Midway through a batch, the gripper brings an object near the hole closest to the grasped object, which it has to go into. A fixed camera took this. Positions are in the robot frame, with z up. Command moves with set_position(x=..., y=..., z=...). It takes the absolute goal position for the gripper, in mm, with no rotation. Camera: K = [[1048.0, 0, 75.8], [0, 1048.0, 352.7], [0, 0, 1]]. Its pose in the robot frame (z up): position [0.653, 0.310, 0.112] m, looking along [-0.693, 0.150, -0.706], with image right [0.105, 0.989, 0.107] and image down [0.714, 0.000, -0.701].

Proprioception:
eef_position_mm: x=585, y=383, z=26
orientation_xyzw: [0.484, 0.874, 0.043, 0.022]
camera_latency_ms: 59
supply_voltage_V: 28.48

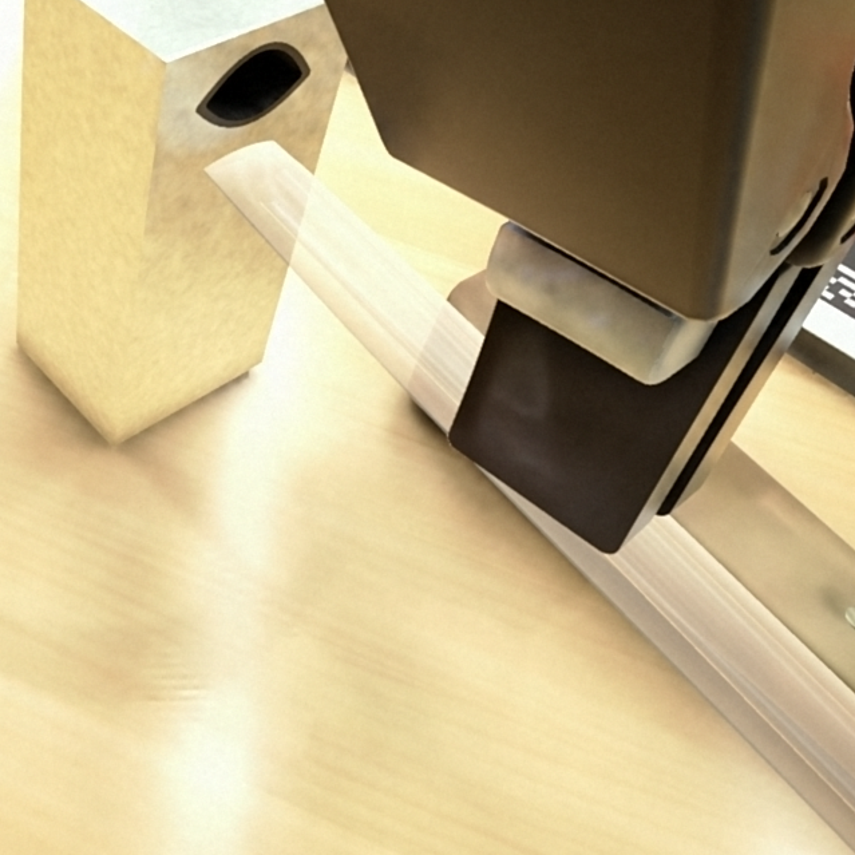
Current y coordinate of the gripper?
383
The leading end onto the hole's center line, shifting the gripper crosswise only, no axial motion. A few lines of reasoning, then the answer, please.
Now at x=585, y=383, z=26
Move by x=-2, y=3, z=8
x: 585 - 2 = 583
y: 383 + 3 = 386
z: 26 + 8 = 34
=> set_position(x=583, y=386, z=34)
